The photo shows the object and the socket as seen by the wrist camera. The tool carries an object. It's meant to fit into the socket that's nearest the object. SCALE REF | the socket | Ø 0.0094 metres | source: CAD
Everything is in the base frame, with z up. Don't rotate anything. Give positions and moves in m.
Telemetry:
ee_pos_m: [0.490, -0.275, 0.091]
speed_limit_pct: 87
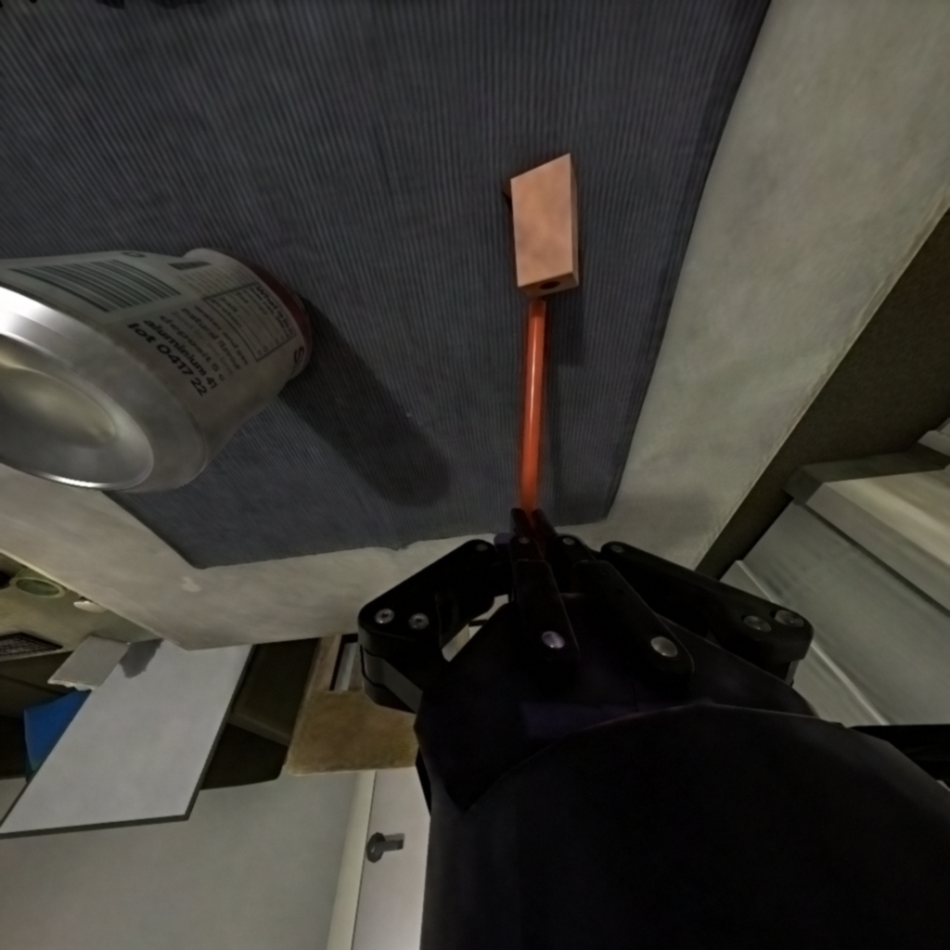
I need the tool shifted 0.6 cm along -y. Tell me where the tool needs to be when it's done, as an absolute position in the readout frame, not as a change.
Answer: [0.490, -0.281, 0.091]
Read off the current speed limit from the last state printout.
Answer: 87%
